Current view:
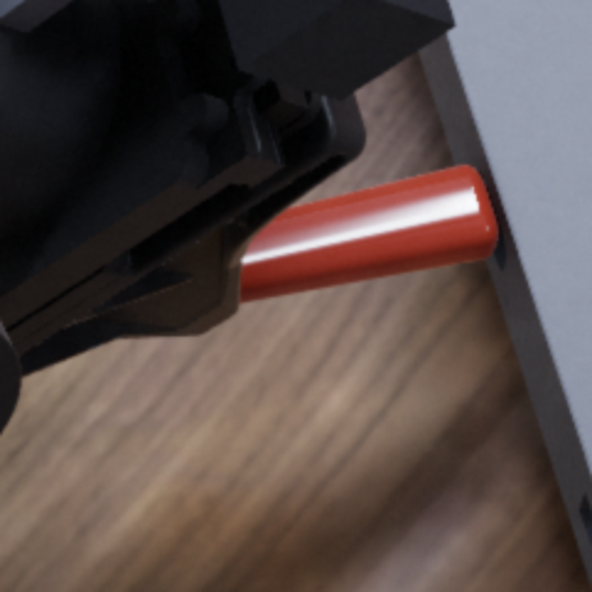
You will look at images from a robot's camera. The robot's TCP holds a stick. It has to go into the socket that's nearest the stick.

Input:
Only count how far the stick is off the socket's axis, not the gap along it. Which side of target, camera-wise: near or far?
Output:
Near.
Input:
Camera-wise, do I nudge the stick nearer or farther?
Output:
farther
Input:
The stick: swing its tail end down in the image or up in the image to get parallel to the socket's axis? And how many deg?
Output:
0°
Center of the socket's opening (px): (491, 221)
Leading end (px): (490, 208)
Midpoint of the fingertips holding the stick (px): (208, 275)
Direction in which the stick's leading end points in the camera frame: [0.96, -0.20, 0.20]
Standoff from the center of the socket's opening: 1.8 mm
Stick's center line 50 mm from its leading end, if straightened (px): (264, 258)
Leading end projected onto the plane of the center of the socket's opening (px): (498, 206)
